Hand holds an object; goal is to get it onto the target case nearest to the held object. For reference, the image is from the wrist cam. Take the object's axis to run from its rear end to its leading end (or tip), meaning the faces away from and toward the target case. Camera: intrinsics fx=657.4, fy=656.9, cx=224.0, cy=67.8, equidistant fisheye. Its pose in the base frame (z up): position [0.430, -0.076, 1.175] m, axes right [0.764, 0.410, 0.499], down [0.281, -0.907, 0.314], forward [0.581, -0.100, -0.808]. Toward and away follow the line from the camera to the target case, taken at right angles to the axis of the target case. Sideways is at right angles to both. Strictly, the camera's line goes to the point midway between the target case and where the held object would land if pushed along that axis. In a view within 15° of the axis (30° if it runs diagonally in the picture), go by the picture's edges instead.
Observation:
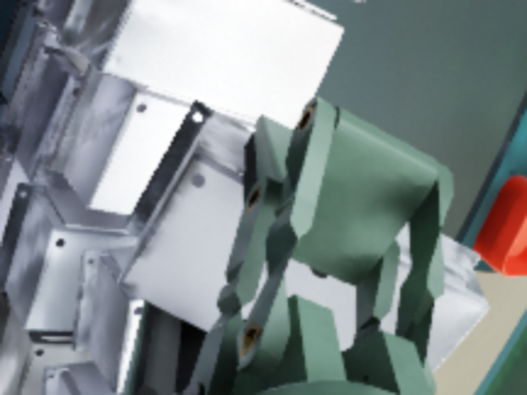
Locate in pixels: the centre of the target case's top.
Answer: [213, 176]
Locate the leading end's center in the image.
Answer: [303, 246]
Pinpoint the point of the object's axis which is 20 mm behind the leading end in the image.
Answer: [303, 278]
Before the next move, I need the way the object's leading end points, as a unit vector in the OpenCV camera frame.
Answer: [0.12, -0.25, 0.96]
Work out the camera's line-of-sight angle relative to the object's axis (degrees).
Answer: 30
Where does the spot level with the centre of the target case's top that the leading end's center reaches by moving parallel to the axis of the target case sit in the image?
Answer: [204, 159]
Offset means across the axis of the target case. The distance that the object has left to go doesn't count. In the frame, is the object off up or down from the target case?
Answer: up
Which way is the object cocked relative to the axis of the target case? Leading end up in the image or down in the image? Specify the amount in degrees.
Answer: 22° up
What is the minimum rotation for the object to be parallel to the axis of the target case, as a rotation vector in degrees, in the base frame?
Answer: [-11, 36, 0]
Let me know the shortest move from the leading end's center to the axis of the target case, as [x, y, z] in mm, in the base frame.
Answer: [8.1, -6.2, 0.0]
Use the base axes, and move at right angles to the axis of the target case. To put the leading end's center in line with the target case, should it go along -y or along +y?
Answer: -y
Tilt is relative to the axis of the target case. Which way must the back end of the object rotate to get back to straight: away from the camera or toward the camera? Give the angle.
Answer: Away from the camera, 31°
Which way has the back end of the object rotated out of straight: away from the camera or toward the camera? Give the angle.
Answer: Toward the camera, 31°
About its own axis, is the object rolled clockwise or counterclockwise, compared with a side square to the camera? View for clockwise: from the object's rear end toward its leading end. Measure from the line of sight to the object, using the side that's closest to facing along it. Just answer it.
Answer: Clockwise
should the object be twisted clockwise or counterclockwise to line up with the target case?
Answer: counterclockwise
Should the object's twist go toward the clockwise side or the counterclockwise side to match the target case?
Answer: counterclockwise
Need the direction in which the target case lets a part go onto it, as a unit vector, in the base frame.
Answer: [0.00, 0.00, -1.00]
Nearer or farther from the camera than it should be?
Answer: nearer
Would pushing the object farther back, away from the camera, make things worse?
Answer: No
